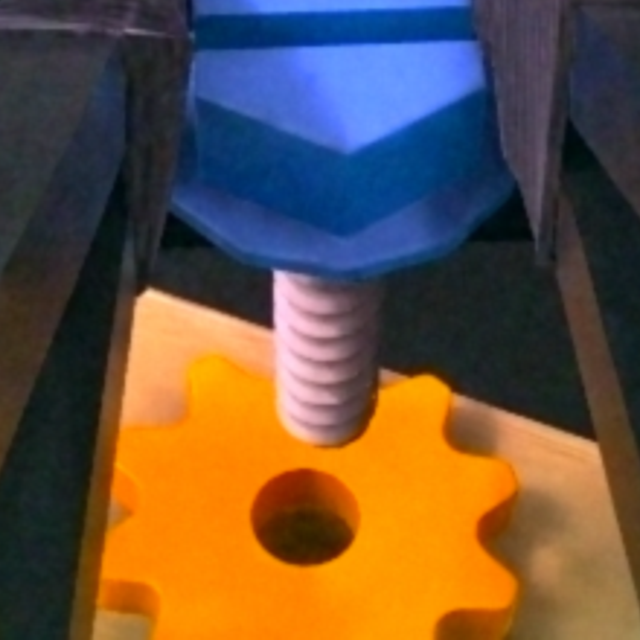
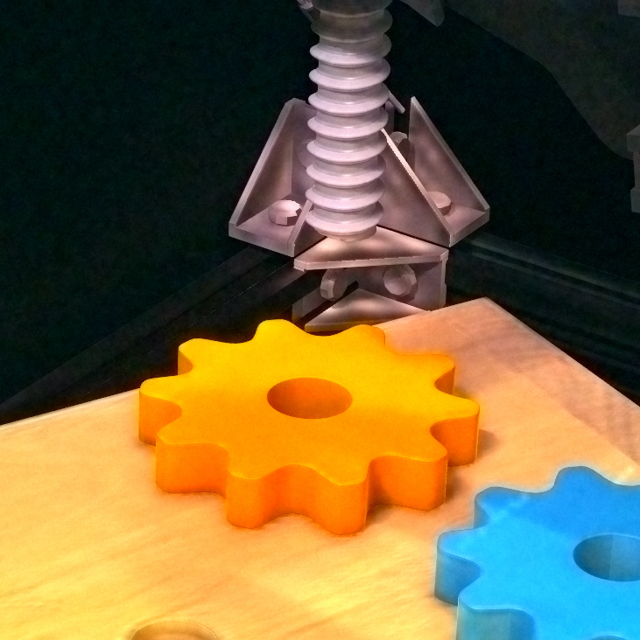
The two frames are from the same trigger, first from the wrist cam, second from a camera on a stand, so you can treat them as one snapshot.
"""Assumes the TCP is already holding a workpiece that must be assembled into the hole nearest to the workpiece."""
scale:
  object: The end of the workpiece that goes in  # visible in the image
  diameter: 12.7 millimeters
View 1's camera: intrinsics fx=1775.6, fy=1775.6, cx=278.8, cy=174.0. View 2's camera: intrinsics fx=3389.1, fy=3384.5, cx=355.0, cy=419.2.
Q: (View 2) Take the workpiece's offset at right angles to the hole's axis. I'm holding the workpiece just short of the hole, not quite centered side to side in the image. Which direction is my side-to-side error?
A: Rightward.
